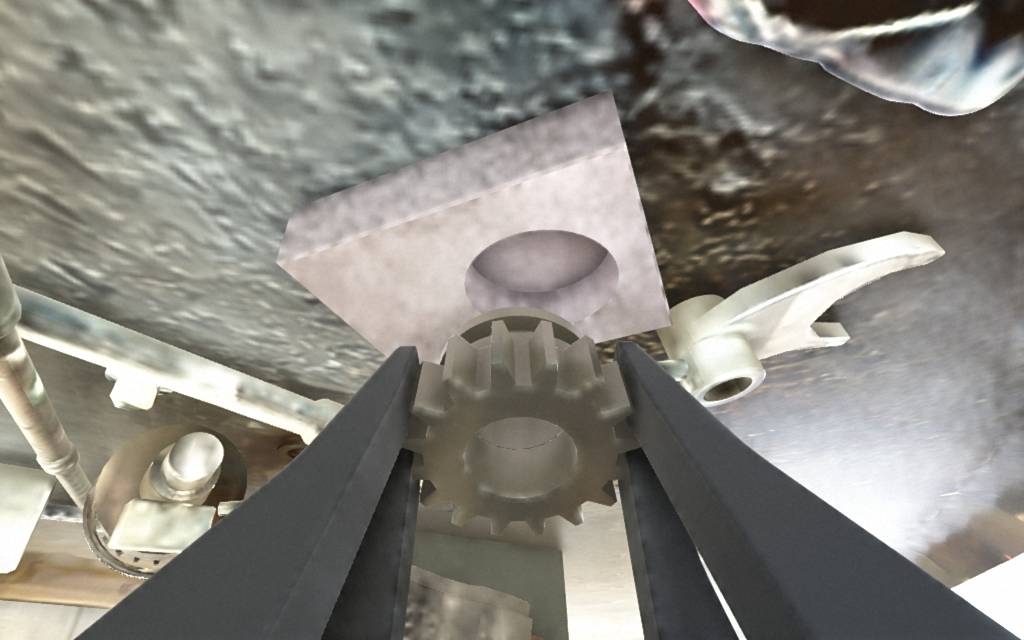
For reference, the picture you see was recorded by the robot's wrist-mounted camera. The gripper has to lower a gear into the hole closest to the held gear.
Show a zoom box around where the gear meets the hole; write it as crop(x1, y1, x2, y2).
crop(250, 120, 700, 570)
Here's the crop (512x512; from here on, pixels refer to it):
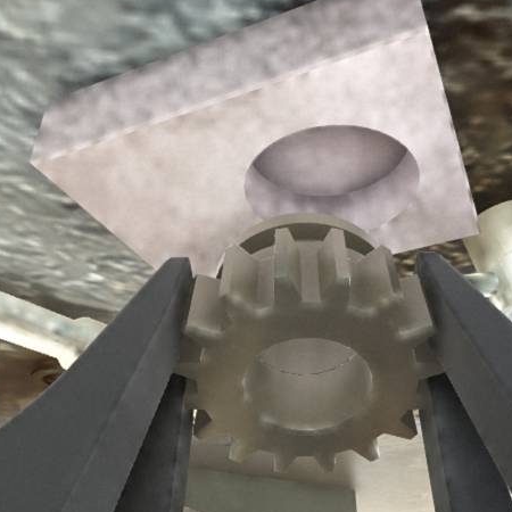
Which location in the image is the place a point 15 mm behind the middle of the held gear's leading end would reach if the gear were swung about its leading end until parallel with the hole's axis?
(307, 372)
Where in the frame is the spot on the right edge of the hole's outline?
(419, 182)
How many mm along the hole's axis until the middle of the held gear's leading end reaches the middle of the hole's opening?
16 mm
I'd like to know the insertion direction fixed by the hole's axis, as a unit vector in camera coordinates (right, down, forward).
[-0.03, -0.81, 0.58]
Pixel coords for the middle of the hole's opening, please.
(331, 188)
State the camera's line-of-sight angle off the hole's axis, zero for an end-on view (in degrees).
51
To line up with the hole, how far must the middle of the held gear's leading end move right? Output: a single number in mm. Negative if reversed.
6
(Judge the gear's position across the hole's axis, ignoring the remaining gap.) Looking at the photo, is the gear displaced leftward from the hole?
Yes
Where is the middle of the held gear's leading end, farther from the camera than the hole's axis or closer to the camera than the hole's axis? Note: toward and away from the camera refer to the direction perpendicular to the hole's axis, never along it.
Farther
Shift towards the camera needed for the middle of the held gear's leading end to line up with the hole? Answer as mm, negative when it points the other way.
6
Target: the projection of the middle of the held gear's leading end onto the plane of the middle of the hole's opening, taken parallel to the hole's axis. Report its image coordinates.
(300, 211)
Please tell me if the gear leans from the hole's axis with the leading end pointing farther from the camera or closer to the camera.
Farther
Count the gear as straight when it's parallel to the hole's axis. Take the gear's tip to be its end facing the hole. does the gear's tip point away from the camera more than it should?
yes
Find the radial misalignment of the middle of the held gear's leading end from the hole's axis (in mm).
9
